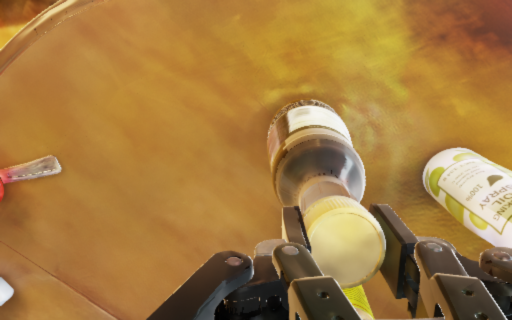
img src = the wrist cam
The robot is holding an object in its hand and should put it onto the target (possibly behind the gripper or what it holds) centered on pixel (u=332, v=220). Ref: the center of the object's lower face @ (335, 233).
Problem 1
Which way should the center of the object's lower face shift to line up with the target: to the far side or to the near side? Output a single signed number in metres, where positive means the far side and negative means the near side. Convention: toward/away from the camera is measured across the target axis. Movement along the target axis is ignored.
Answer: -0.0029
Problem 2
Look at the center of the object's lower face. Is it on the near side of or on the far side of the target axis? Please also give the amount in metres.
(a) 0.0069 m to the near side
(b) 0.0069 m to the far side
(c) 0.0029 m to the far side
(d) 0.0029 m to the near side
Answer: c
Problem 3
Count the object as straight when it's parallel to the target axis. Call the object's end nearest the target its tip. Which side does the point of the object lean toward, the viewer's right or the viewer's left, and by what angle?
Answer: The viewer's left, 5°
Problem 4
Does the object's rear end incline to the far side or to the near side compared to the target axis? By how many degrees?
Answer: near side, 7°
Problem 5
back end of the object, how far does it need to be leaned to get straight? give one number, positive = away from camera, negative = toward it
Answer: +7°
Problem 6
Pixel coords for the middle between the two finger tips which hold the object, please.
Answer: (332, 224)
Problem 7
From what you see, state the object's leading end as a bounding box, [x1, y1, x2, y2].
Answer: [297, 195, 373, 271]
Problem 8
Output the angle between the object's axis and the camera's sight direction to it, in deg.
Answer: 20°
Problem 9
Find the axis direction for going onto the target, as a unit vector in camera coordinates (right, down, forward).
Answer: [0.06, -0.25, 0.97]
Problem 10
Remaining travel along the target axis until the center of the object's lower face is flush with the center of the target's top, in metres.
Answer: 0.0070 m
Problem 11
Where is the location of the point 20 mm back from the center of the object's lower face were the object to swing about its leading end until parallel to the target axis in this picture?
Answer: (342, 256)
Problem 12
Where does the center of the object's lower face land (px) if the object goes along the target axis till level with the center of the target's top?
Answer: (332, 226)
